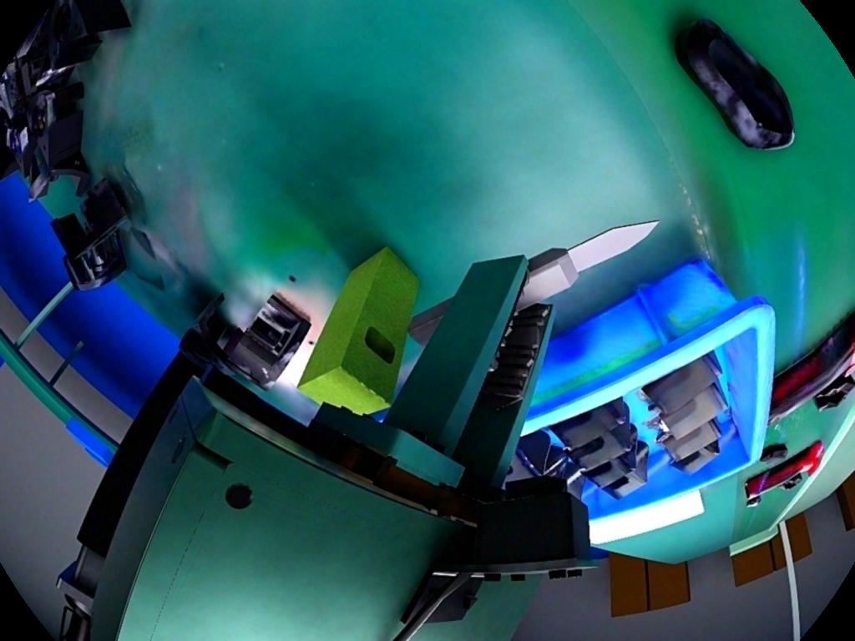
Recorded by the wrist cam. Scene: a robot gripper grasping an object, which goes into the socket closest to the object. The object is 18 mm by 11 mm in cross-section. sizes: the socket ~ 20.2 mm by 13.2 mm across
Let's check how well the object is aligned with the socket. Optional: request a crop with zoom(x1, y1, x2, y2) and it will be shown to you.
zoom(340, 290, 460, 410)
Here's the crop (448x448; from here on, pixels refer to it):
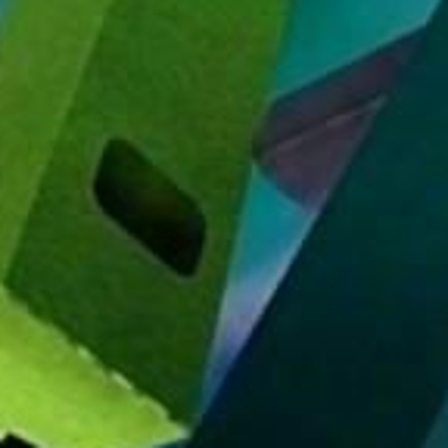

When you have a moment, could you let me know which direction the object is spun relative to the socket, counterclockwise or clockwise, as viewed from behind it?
Counterclockwise

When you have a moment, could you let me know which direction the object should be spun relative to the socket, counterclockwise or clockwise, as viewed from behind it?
Clockwise

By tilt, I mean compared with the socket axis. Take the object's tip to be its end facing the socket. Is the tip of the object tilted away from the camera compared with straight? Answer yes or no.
no

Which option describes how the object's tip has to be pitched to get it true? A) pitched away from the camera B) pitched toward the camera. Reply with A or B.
A
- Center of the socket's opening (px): [152, 207]
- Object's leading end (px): [288, 172]
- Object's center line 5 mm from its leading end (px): [320, 156]
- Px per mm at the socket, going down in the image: 7.5
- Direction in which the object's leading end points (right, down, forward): [-0.81, 0.39, 0.44]
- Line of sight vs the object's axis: 61°
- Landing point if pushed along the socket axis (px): [162, 232]
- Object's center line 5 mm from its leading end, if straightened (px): [319, 156]
